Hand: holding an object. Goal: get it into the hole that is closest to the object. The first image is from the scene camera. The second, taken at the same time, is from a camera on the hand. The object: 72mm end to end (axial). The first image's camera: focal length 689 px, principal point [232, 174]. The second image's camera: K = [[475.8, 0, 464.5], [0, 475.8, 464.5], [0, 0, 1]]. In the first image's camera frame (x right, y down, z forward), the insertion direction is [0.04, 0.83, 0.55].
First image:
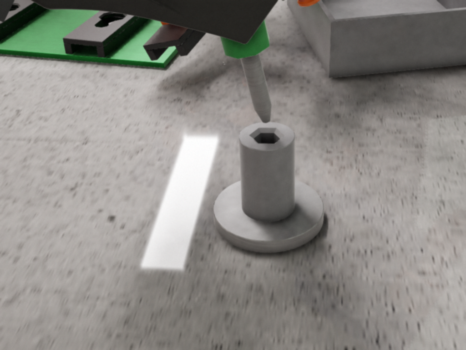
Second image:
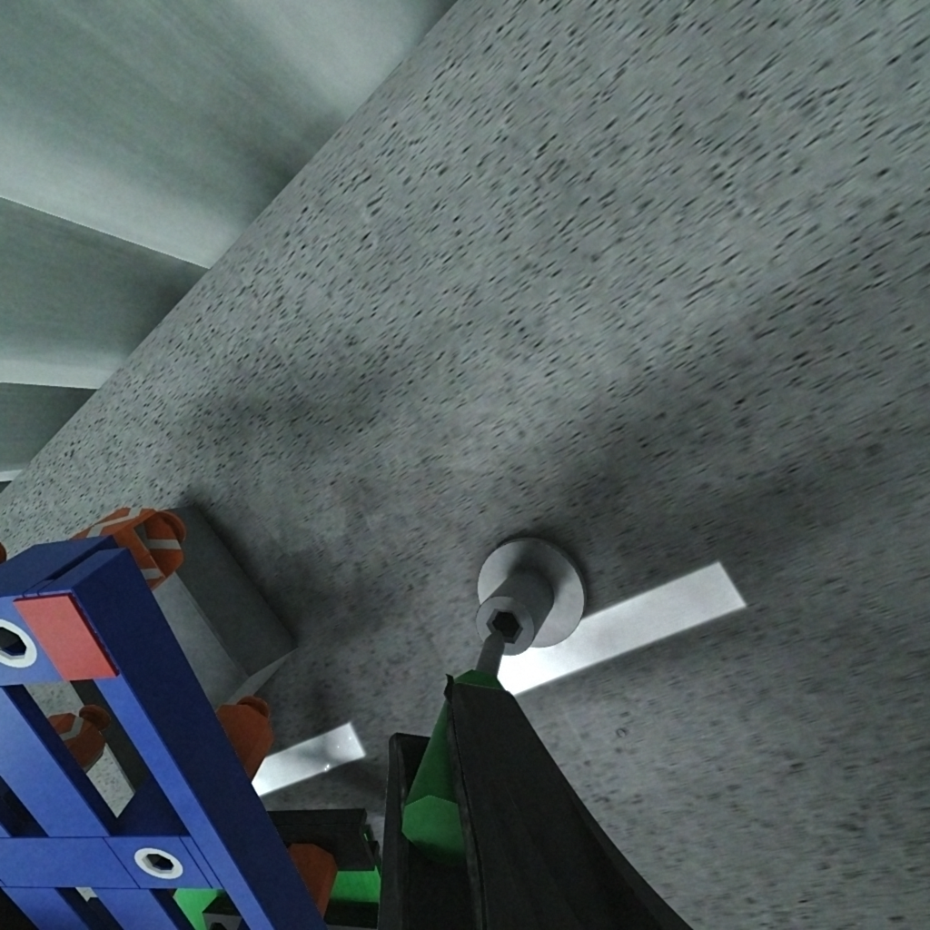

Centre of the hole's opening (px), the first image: [266, 135]
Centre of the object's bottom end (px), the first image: [266, 121]
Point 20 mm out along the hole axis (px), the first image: [265, 89]
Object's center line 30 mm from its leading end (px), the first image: [248, 52]
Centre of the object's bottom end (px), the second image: [497, 633]
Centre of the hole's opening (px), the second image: [504, 626]
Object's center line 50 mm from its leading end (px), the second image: [465, 746]
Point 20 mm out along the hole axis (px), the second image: [485, 650]
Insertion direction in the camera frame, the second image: [0.37, -0.08, 0.92]
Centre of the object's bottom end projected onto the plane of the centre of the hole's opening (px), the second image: [502, 626]
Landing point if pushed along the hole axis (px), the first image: [266, 134]
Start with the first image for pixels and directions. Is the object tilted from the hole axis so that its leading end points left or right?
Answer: Right
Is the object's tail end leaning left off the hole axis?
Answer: Yes
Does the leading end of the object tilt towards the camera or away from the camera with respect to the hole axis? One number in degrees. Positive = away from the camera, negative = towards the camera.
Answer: 3
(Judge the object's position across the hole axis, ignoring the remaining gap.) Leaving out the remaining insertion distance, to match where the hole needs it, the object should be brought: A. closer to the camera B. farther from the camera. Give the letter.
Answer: A
